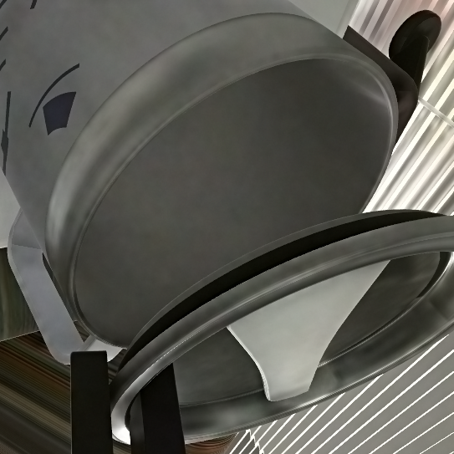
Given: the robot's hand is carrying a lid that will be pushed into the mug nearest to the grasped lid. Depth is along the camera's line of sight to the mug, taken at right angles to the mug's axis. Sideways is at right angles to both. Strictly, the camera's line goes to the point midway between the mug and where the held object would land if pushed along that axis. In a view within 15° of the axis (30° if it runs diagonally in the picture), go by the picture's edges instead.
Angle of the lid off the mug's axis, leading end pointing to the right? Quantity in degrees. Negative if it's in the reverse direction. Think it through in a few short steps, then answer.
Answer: Leading end at (279, 327)
10 mm back along its center line: (298, 365)
If it were straight, that would be at (305, 361)
The difference has a component of 7.6 px to the left
At about 4.54 px/mm, that's 7.6 / 4.54 = 1.7 mm
Its back end leans asin(1.7 / 10) = 10° that way, so its leading end points to the right
Answer: 10

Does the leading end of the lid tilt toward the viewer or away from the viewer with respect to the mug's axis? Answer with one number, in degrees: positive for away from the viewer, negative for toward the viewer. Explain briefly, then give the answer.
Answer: Leading end at (279, 327)
10 mm back along its center line: (298, 365)
If it were straight, that would be at (305, 361)
The difference has a component of 0.1 px away from the viewer
At about 1.33 px/mm, that's 0.1 / 1.33 = 0.1 mm
Its back end leans asin(0.1 / 10) = 1° that way, so its leading end points toward the viewer
Answer: -1

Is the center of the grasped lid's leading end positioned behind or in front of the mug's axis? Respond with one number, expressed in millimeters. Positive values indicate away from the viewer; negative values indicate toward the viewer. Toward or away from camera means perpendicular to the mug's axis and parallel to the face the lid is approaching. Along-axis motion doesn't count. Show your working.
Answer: Leading end at (279, 327), mug at (238, 236)
Gap along the axis ≈ 23.1 mm
Pushed straight in, it lands at (228, 260)
Its miss has a component of 12.5 px away from the viewer
Scale that way ≈ 2.05 px/mm
Offset = 12.5 / 2.05 = 6.1 mm
Answer: 6.1

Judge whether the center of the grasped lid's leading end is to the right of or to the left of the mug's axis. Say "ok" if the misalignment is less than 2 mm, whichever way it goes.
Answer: left

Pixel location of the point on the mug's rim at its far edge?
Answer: (280, 294)

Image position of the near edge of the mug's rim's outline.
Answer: (162, 132)

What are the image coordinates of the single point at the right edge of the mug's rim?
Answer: (392, 115)

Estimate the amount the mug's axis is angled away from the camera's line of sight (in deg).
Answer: 58

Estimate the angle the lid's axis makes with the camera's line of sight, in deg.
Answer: 70

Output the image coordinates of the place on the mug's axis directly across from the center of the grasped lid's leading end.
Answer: (293, 305)
